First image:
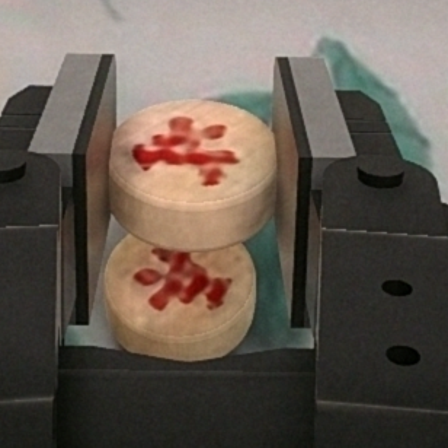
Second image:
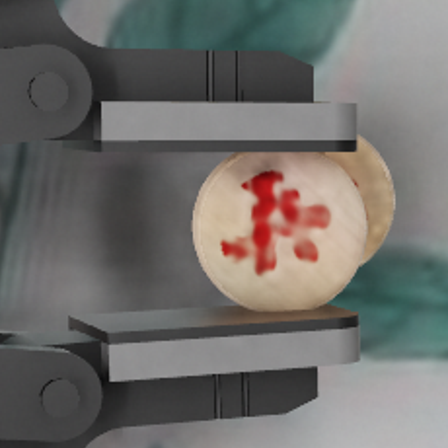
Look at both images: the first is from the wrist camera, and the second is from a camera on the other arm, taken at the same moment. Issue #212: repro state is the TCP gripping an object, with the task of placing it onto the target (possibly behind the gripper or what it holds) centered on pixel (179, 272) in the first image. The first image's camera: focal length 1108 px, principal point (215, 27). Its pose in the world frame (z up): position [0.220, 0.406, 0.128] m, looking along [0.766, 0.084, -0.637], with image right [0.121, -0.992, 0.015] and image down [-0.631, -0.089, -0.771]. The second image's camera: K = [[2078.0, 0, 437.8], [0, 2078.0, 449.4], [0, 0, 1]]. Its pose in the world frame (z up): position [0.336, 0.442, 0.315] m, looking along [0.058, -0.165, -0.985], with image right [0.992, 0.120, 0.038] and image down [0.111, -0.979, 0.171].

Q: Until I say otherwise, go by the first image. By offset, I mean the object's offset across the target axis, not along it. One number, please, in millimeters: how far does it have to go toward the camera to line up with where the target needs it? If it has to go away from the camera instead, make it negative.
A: -5.6 mm
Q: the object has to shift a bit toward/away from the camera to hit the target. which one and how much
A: away, 5.6 mm
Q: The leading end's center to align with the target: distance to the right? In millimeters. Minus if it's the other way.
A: -2.0
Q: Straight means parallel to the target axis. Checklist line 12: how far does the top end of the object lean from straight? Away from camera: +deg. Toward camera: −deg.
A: 9°
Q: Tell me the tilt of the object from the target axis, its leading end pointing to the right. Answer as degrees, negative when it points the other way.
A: 0
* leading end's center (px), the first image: (193, 198)
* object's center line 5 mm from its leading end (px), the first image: (193, 171)
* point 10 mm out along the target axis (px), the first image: (179, 231)
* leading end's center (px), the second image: (275, 226)
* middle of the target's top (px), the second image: (316, 202)
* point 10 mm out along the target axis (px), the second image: (315, 206)
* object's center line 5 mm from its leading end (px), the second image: (279, 228)
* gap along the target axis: 23.8 mm
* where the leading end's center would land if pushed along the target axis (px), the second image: (281, 216)
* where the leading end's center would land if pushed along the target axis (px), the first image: (192, 300)
